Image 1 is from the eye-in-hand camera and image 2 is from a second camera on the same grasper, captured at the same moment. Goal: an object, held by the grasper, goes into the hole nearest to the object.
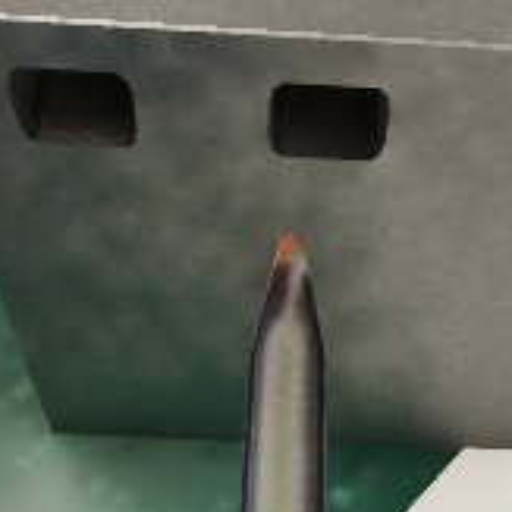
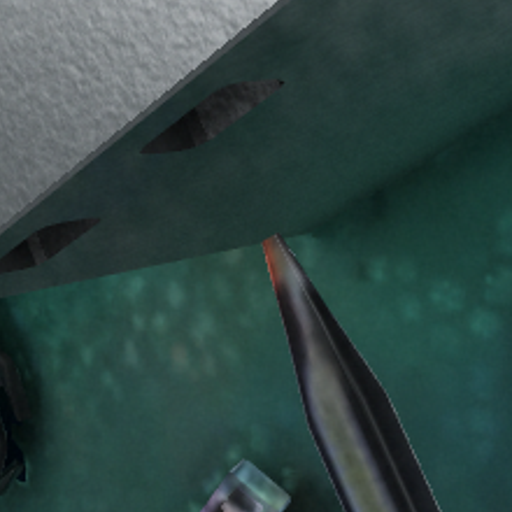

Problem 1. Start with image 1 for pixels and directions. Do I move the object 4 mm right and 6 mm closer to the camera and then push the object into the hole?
Yes. It's already straight, so go ahead.
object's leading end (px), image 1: (292, 236)
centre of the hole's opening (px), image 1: (328, 123)
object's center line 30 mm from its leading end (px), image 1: (284, 433)
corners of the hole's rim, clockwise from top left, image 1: (268, 81), (394, 89), (382, 162), (267, 155)
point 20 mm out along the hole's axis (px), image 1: (326, 244)
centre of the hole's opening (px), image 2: (211, 118)
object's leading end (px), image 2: (270, 237)
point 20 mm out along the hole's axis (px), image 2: (286, 294)
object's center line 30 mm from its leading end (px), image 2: (382, 491)
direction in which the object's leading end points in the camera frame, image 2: [-0.40, -0.91, 0.04]
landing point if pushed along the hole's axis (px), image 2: (225, 132)
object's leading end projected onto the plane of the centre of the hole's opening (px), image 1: (294, 164)
